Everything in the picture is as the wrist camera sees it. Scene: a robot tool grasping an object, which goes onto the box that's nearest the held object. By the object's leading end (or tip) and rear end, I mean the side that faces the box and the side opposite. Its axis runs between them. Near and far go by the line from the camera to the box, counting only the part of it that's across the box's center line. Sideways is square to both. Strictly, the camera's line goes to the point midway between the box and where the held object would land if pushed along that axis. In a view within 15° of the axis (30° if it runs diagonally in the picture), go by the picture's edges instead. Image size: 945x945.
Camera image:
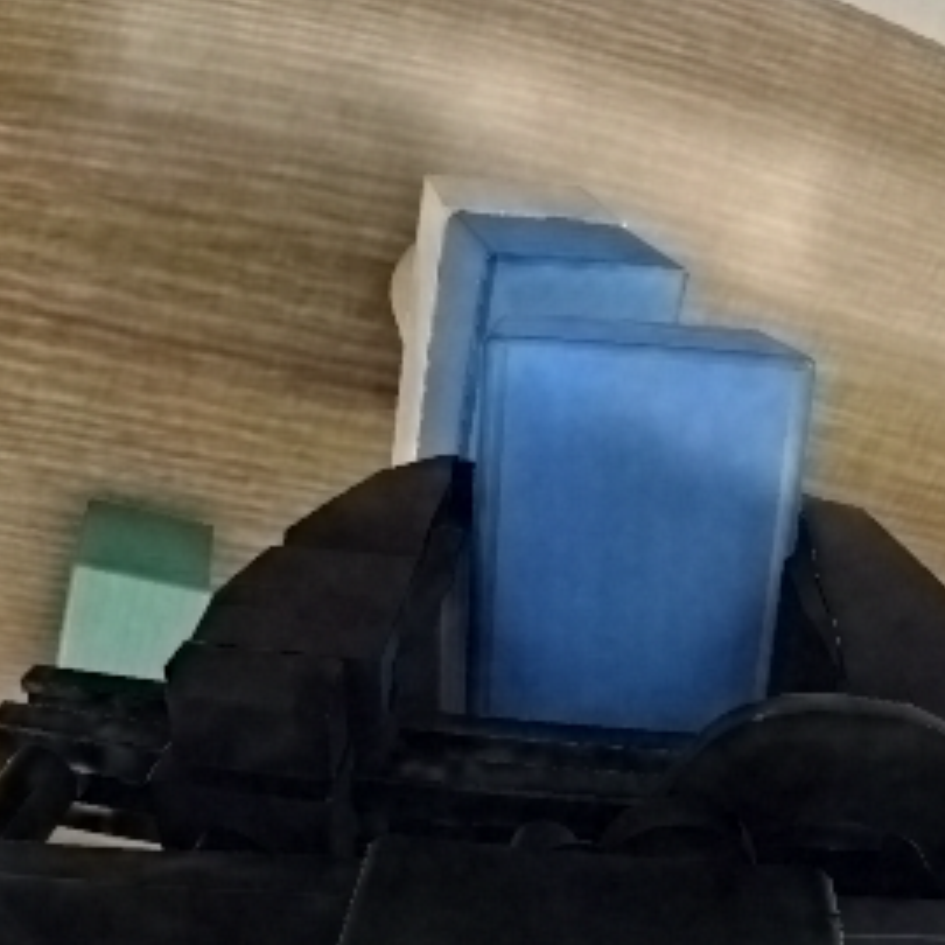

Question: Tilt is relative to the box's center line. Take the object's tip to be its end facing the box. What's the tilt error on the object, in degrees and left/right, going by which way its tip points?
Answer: 8.3° right
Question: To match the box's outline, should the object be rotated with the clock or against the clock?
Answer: with
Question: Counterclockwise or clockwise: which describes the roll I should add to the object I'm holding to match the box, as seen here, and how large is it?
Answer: Clockwise, 4.9°.
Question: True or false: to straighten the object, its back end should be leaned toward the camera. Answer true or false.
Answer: false
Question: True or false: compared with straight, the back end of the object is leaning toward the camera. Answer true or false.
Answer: true
